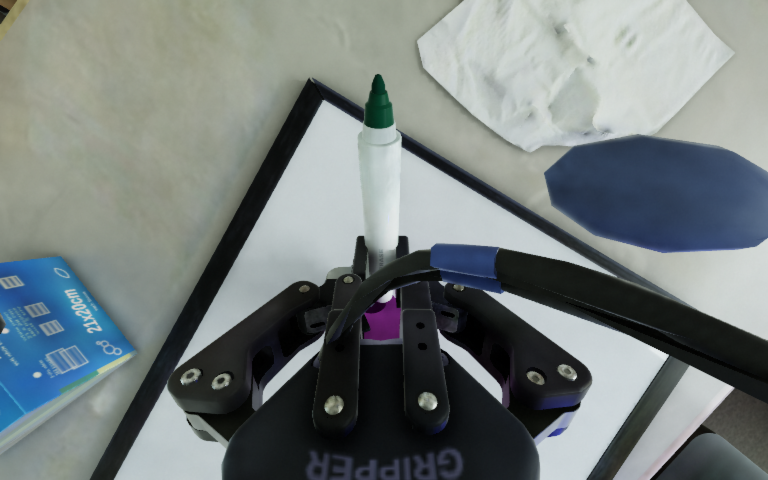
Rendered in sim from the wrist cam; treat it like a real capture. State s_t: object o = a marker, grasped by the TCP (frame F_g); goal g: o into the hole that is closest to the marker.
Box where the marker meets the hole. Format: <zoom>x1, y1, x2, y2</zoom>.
<zoom>310, 200, 460, 350</zoom>
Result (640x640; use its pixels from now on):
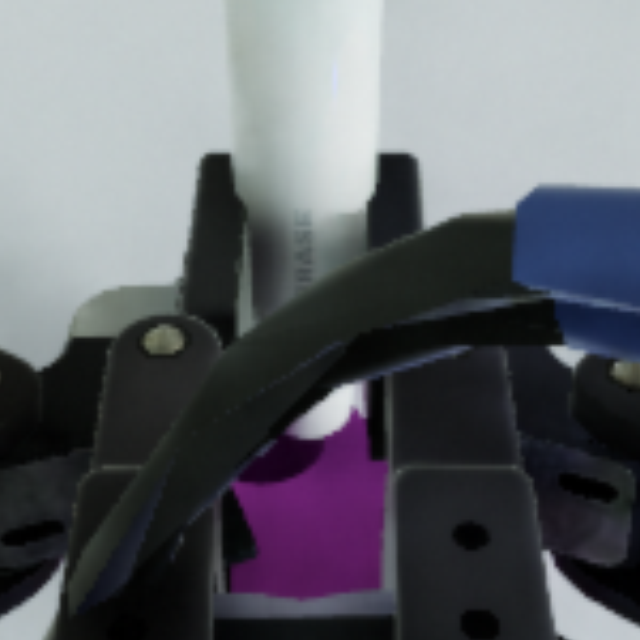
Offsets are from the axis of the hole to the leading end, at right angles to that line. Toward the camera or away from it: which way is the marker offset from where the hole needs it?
Away
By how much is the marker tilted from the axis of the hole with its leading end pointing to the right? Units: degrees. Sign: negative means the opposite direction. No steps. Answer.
1
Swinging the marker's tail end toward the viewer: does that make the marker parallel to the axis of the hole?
no
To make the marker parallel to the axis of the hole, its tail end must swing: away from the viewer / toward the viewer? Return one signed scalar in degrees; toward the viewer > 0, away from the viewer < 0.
-16
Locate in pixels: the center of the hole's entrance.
(262, 440)
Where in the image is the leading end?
(309, 404)
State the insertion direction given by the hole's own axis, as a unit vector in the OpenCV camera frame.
[0.01, 0.87, 0.50]
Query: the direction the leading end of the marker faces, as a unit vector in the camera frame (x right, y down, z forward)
[0.01, 0.69, 0.72]
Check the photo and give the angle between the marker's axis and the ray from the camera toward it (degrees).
33
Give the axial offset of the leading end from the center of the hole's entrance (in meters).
0.003
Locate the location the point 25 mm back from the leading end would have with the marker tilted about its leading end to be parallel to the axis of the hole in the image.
(308, 272)
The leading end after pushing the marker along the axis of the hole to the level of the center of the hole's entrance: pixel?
(309, 420)
